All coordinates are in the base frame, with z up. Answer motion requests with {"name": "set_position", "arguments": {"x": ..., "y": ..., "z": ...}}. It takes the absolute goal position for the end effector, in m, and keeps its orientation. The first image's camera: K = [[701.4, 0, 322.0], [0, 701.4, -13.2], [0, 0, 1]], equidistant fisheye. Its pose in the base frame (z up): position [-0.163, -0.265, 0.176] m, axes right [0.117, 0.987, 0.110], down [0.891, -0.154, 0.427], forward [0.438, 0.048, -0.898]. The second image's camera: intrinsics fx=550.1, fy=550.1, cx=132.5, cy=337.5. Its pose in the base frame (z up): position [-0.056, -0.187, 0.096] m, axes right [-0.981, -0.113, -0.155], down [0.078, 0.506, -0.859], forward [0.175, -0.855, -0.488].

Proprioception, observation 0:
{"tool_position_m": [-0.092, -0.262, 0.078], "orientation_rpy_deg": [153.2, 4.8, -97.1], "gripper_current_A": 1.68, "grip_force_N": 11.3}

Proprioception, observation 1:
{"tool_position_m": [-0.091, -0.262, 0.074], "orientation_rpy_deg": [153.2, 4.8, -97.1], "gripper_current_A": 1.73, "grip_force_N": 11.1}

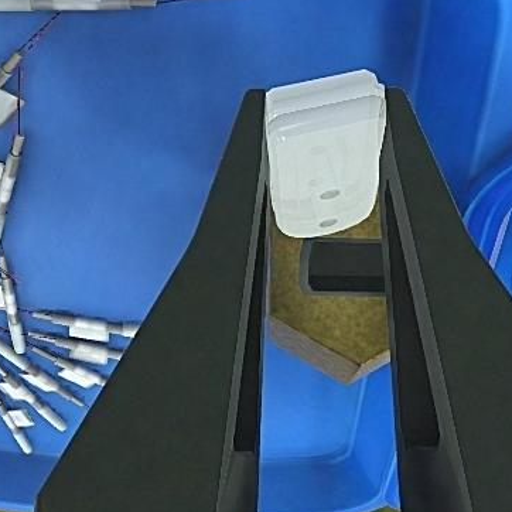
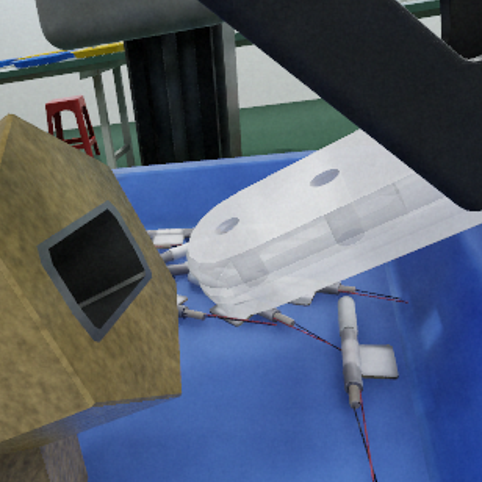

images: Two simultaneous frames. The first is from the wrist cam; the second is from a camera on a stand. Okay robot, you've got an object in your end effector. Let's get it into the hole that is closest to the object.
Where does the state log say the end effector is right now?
[-0.091, -0.262, 0.074]
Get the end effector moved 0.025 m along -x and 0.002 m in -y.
{"name": "set_position", "arguments": {"x": -0.116, "y": -0.264, "z": 0.074}}
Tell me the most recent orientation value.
[153.2, 4.8, -97.1]
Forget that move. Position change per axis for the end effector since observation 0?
[0.001, 0.000, -0.004]
